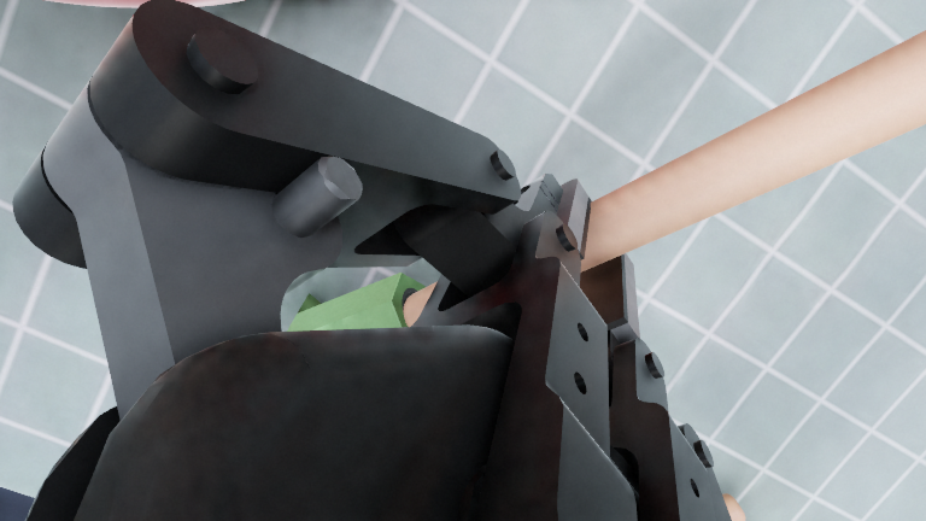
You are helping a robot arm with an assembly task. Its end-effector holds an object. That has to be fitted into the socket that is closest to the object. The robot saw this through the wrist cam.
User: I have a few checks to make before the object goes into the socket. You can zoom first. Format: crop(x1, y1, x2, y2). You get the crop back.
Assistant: crop(340, 240, 470, 370)
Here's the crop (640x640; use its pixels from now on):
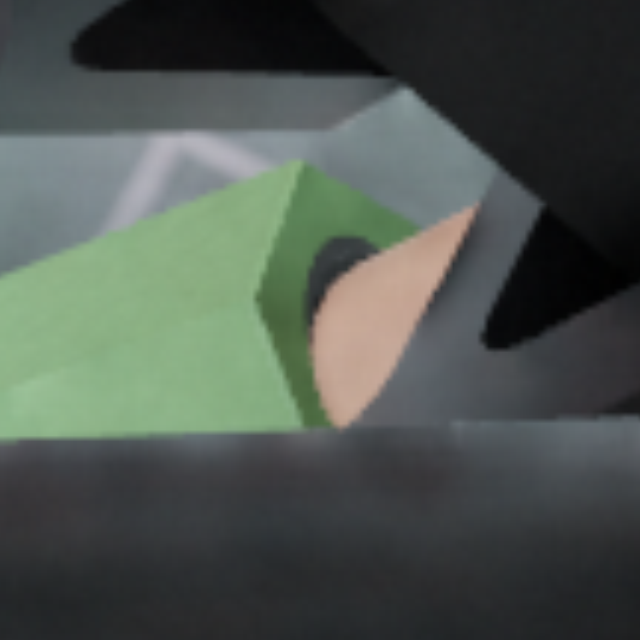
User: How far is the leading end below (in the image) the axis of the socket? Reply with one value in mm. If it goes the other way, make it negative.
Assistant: 2
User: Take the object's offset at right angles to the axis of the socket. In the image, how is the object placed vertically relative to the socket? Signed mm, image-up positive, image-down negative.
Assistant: -2 mm
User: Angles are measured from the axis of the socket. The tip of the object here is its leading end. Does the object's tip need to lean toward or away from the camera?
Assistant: It needs to lean toward the camera.
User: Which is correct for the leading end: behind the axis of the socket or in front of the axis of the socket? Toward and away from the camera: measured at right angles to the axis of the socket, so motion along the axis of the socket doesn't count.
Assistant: in front
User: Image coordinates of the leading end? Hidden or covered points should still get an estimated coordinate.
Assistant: [376, 382]
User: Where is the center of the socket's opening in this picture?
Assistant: [380, 357]
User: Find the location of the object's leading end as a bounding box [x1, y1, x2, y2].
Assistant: [297, 285, 450, 483]
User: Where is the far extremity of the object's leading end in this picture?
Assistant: [439, 357]
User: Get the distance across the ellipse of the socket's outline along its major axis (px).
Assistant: 222 px
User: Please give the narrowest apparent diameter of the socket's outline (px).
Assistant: 108 px
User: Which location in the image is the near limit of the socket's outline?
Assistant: [326, 376]
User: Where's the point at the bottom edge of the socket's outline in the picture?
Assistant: [416, 463]
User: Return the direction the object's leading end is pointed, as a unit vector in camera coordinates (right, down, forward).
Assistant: [-0.73, 0.38, 0.56]
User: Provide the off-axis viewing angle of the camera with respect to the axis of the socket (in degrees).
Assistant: 61 deg
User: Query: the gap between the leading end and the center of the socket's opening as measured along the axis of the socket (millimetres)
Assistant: 5 mm
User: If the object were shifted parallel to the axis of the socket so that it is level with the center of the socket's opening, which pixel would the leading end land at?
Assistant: [319, 402]
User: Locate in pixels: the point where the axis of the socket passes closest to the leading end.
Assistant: [434, 338]
